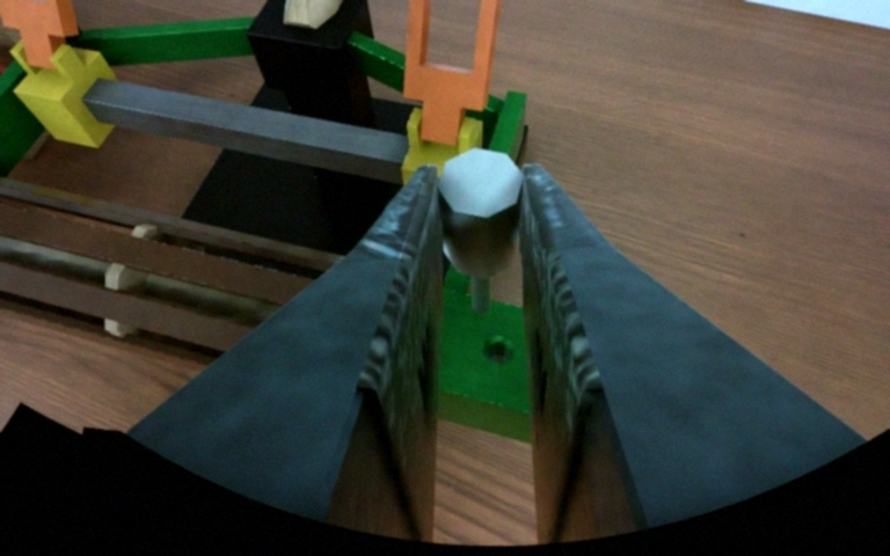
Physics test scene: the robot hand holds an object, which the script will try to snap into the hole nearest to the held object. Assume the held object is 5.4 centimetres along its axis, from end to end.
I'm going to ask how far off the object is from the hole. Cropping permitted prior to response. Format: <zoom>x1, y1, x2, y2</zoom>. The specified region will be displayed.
<zoom>410, 250, 570, 410</zoom>
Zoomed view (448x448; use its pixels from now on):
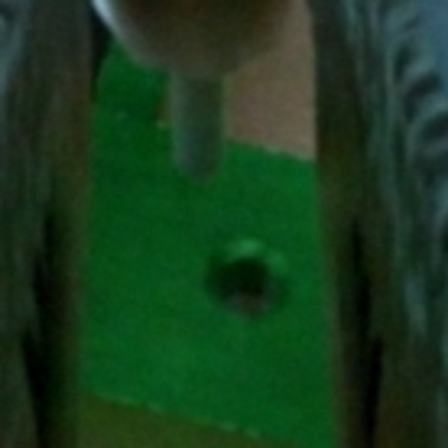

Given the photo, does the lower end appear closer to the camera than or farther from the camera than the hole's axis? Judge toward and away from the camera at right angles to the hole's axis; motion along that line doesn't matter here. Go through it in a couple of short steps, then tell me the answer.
Lower end at (199, 175), hole at (247, 281)
Gap along the axis ≈ 8.9 mm
Pushed straight in, it lands at (198, 216)
Its miss has a component of 61.4 px farther from the camera
Scale that way ≈ 9.85 px/mm
Offset = 61.4 / 9.85 = 6.2 mm
Final answer: farther

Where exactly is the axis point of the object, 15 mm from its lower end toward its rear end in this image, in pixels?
(199, 98)

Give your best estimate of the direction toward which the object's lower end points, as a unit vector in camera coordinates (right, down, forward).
[0.06, 0.47, 0.88]

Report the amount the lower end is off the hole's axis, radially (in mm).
7.9
